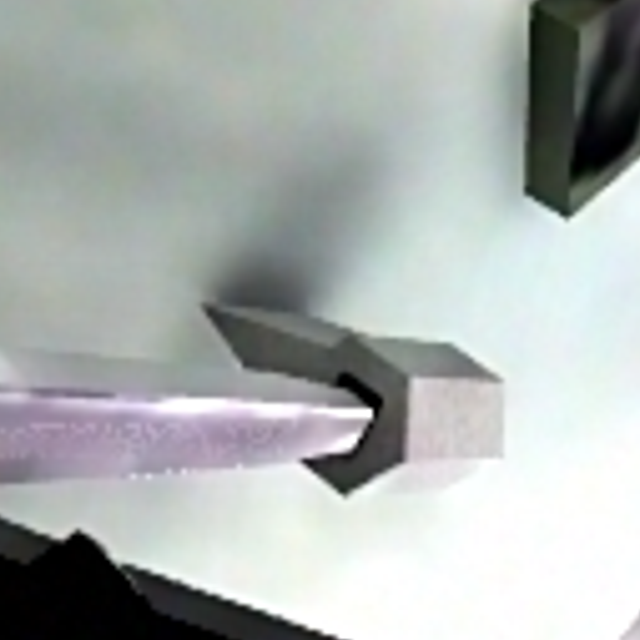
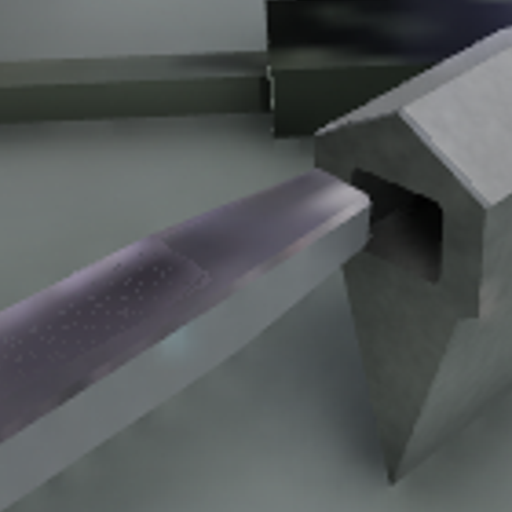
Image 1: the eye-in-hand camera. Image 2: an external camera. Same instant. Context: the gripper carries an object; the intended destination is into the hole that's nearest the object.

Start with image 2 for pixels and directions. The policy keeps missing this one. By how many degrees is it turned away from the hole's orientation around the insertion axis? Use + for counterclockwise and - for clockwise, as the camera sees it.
-7°

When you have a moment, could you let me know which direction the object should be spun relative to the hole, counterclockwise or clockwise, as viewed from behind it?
Counterclockwise

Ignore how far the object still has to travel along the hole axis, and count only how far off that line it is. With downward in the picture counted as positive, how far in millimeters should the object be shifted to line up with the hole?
+3.4 mm

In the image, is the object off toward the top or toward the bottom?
Top

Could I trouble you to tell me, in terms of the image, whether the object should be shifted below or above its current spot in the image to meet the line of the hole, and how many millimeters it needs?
Below, 3.4 mm

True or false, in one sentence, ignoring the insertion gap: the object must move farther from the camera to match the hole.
True, it must move farther from the camera.
